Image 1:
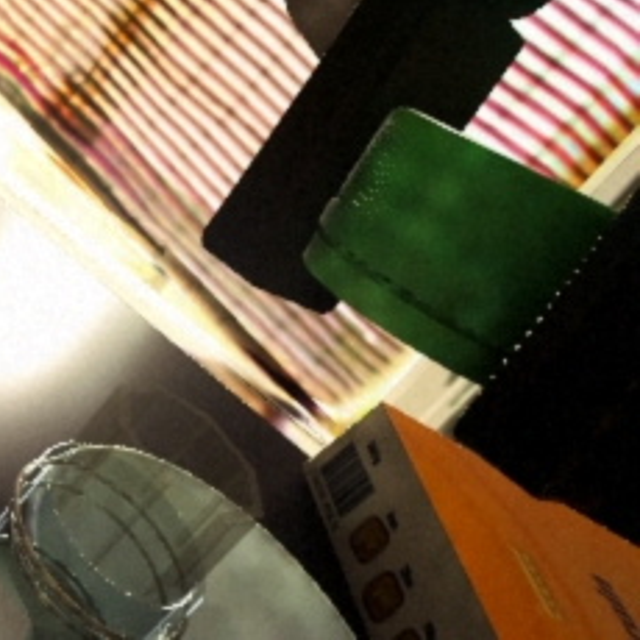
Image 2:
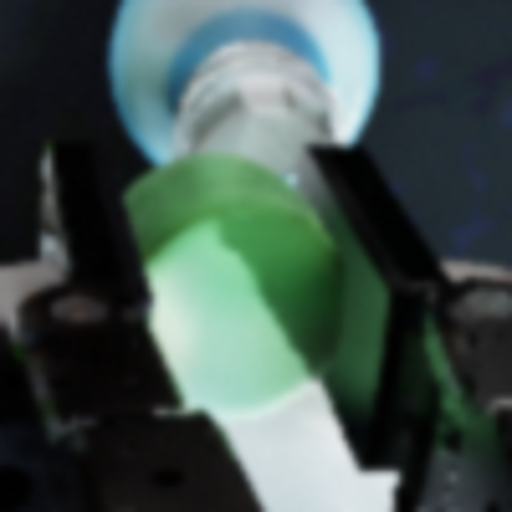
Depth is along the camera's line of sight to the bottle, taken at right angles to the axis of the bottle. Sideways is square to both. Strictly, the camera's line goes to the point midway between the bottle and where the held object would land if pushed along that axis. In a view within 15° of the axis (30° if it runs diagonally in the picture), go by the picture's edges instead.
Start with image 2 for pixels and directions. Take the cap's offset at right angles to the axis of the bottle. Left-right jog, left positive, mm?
-8.5 mm
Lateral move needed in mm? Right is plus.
8.5 mm
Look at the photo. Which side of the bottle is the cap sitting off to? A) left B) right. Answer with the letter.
A
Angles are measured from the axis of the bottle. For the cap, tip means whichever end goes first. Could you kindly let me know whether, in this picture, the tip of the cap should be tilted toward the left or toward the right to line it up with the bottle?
The tip should be tilted toward the right.
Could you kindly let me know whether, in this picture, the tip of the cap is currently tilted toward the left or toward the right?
The tip is tilted toward the left.
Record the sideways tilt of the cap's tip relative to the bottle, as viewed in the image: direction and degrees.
Left, 9°
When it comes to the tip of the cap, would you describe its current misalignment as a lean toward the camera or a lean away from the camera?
Toward
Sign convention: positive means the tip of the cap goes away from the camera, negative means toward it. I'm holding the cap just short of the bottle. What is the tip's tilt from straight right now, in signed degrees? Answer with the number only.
-2
